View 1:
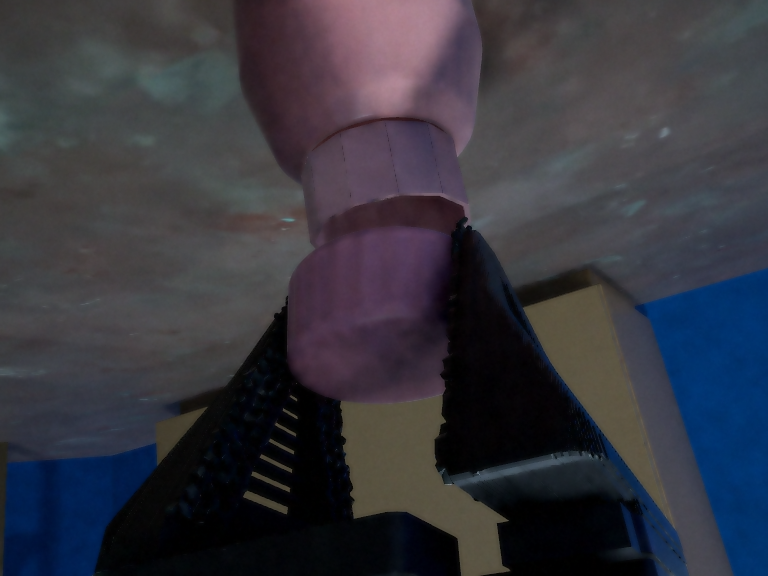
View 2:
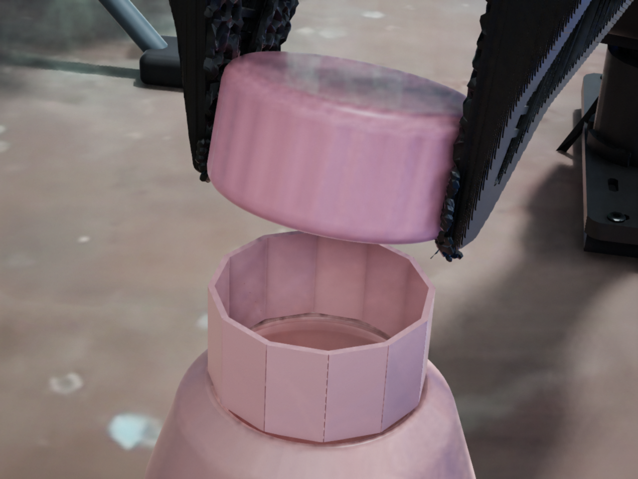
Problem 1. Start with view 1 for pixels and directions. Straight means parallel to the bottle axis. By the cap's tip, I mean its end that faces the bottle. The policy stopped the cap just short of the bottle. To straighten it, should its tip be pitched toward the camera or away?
Its tip should be pitched toward the camera.
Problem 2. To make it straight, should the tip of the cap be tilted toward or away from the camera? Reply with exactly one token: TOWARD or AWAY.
TOWARD
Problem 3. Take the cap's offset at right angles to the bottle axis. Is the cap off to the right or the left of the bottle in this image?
The left
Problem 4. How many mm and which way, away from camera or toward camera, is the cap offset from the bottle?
5 mm toward the camera.
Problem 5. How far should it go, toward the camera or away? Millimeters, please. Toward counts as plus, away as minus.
-5 mm
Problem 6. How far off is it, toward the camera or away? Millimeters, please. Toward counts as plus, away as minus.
+5 mm
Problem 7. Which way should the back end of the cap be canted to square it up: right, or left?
It should be canted right.
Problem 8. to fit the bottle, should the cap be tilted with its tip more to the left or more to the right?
left
